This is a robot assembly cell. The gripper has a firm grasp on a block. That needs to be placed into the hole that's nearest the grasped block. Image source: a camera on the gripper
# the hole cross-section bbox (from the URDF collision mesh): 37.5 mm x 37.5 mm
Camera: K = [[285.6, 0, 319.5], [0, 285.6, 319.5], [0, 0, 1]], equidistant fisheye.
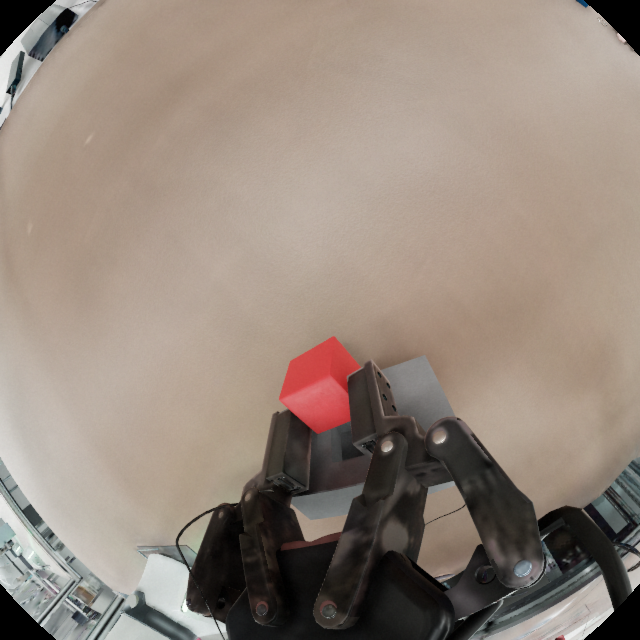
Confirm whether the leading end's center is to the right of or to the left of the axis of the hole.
Left
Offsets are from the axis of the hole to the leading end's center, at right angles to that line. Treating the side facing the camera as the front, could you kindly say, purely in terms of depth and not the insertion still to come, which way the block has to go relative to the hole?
Toward the front
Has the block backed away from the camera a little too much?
Yes
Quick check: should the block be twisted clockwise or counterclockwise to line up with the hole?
counterclockwise
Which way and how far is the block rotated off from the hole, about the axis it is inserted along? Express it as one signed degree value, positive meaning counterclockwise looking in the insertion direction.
-6°
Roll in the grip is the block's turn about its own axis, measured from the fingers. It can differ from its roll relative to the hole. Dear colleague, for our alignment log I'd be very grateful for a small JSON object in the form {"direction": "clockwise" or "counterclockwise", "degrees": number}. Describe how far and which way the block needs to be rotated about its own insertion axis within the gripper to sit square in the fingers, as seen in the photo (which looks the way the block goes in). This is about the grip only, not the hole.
{"direction": "counterclockwise", "degrees": 6}
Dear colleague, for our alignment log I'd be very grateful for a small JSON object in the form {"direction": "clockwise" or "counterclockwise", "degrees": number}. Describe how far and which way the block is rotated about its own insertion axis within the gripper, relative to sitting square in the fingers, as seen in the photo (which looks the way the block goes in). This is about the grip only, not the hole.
{"direction": "clockwise", "degrees": 6}
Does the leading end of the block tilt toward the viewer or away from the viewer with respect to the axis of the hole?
Toward
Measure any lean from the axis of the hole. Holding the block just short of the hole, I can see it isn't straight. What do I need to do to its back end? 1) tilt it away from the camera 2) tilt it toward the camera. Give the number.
2
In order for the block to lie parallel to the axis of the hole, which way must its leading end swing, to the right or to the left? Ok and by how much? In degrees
Left, 15 deg
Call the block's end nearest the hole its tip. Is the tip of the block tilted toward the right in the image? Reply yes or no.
yes
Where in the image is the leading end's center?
[343, 403]
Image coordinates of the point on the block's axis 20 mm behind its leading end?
[323, 383]
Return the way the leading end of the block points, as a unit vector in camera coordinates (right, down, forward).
[0.61, 0.72, 0.34]
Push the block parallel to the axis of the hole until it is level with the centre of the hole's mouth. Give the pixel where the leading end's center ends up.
[348, 413]
